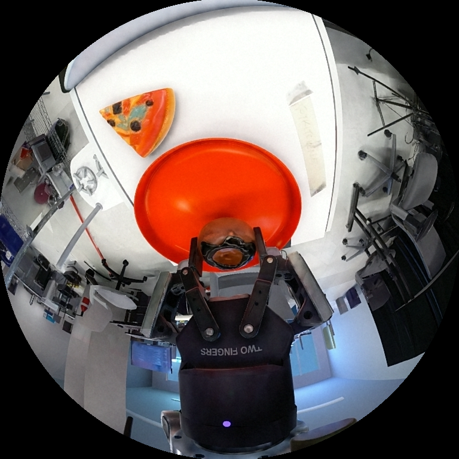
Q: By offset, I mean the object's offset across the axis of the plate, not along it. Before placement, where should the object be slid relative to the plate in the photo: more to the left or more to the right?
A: It should be slid more to the left.
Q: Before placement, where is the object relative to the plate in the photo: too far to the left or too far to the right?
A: It's too far to the right.
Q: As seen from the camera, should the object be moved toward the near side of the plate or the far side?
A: near
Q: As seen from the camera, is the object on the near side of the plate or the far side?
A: far
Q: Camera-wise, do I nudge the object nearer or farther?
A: nearer
